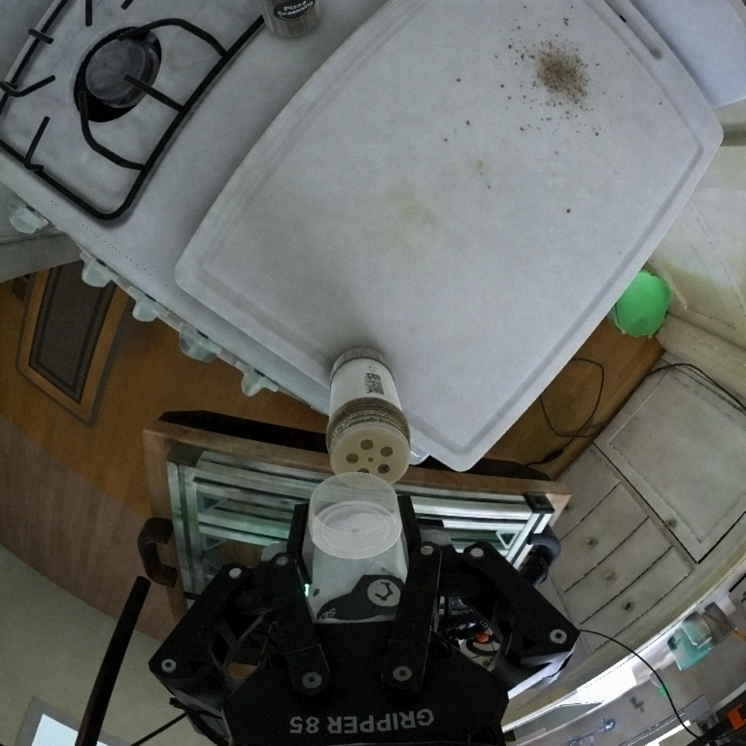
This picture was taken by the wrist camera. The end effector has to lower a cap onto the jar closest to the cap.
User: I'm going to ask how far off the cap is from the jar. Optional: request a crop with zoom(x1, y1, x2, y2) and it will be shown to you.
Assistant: zoom(230, 340, 460, 570)
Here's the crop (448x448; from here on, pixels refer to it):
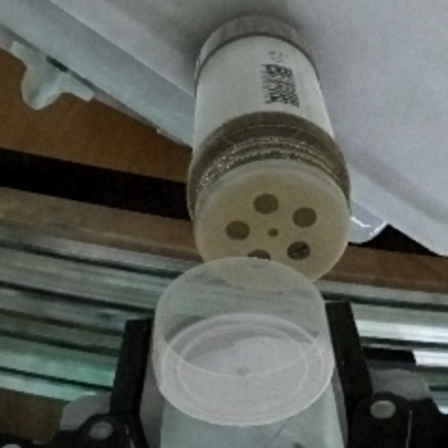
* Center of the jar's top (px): (273, 233)
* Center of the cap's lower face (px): (241, 321)
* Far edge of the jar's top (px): (277, 294)
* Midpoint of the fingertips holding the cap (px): (241, 332)
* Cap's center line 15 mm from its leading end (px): (242, 364)
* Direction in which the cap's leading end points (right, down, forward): [-0.07, -0.42, 0.90]
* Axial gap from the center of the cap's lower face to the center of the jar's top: 8.0 mm
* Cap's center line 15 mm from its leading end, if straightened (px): (243, 362)
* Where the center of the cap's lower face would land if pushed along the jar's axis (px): (239, 301)
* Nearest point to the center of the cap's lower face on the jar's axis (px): (275, 252)
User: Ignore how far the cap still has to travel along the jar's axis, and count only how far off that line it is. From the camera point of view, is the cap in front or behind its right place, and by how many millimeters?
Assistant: Behind, 21.4 mm
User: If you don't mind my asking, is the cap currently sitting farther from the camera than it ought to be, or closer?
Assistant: farther
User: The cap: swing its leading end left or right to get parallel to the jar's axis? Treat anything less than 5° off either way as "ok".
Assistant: ok
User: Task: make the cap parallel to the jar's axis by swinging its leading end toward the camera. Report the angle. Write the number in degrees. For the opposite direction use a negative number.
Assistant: -2
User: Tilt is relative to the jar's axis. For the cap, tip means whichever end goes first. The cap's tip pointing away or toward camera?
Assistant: toward
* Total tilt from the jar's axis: 3°
